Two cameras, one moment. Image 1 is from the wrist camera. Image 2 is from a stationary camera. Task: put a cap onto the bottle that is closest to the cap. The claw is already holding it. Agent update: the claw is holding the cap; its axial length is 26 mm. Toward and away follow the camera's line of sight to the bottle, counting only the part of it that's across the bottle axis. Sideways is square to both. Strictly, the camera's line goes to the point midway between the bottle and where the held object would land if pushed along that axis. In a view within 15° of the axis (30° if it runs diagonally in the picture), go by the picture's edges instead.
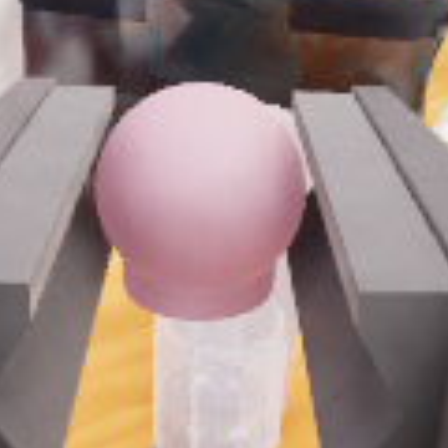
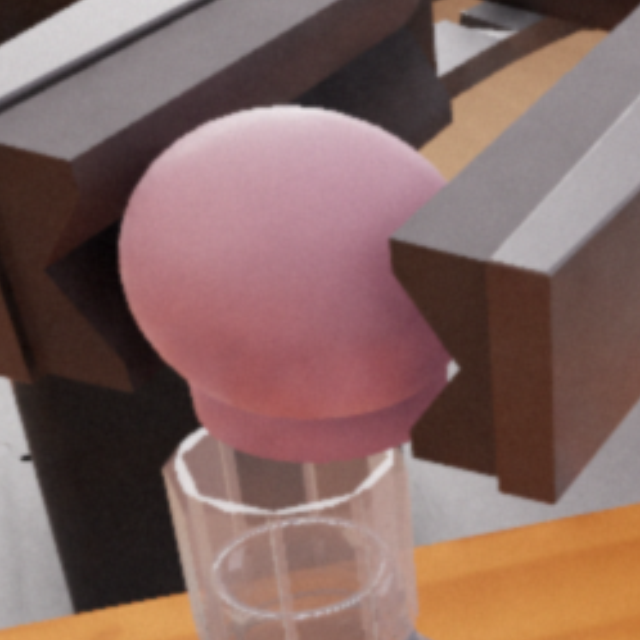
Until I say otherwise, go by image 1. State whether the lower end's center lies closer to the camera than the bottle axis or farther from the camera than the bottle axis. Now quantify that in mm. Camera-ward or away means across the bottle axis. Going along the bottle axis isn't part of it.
1.7 mm closer

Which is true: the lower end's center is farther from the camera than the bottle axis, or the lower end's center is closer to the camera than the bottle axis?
closer

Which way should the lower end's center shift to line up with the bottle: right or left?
right

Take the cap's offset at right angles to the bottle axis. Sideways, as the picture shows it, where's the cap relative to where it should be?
Too far left
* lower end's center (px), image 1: x=198, y=282
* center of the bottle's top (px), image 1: x=220, y=316
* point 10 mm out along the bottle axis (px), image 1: x=224, y=250
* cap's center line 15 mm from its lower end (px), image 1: x=201, y=173
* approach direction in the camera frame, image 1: [-0.04, 0.91, 0.42]
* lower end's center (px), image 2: x=326, y=397
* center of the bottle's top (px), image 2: x=287, y=456
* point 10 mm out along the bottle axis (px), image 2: x=274, y=361
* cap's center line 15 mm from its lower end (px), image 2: x=308, y=245
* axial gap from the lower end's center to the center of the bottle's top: 6.2 mm
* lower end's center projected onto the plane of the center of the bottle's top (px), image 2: x=333, y=454
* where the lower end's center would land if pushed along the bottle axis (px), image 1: x=196, y=322
